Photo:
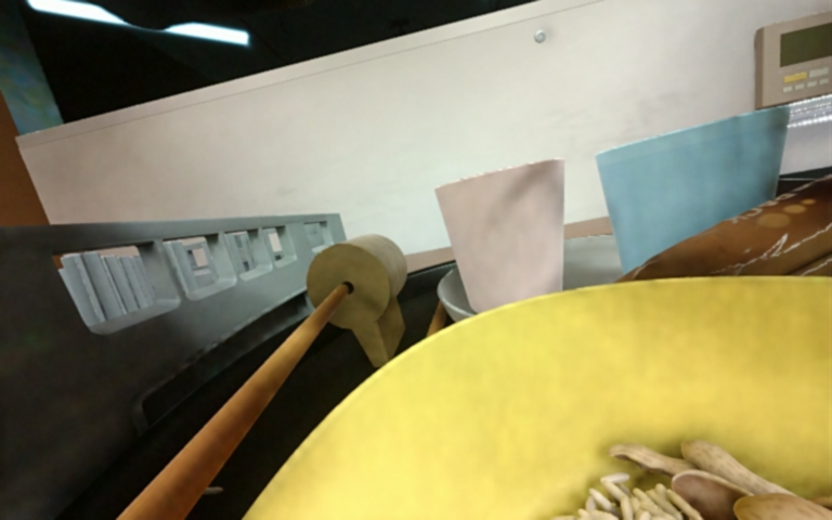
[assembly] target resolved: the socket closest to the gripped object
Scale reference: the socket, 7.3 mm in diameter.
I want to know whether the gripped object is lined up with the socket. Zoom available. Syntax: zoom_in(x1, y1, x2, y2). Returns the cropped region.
zoom_in(280, 240, 390, 350)
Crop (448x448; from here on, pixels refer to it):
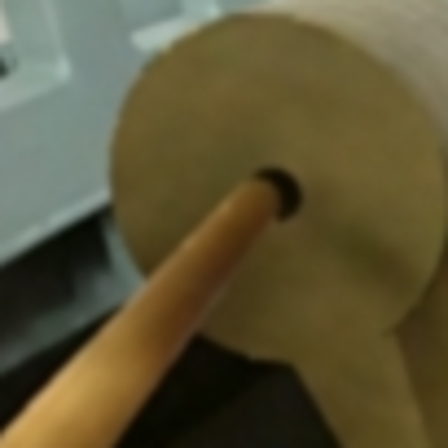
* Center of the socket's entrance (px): (274, 194)
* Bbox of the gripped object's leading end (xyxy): [237, 176, 282, 220]
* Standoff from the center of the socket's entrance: 6.7 mm
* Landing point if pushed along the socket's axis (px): (281, 182)
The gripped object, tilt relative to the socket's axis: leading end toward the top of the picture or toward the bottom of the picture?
Up
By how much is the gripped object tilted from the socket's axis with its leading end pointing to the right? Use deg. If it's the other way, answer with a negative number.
-8
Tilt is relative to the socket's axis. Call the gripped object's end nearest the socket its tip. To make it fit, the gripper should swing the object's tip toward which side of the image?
Right
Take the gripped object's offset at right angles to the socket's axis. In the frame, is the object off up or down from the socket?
up
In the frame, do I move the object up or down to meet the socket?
down
